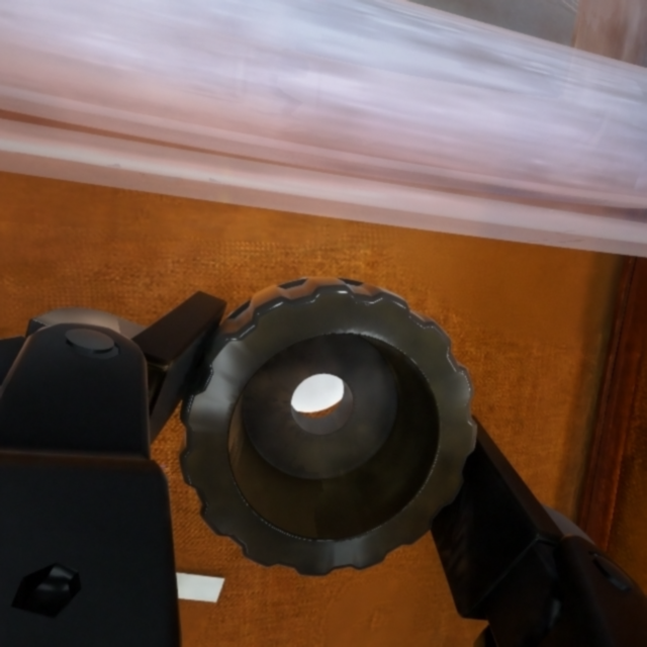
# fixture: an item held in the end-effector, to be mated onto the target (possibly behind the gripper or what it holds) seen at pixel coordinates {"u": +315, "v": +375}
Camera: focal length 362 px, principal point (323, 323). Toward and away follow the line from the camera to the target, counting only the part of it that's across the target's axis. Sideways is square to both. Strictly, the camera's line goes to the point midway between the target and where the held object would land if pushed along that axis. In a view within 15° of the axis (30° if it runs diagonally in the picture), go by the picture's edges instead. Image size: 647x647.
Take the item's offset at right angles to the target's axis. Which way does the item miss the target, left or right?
left
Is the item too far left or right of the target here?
left
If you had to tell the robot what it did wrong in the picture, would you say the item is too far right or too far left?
I'd say it's too far left.
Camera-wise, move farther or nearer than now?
Farther
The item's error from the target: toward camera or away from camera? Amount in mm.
Toward camera, 2.6 mm.
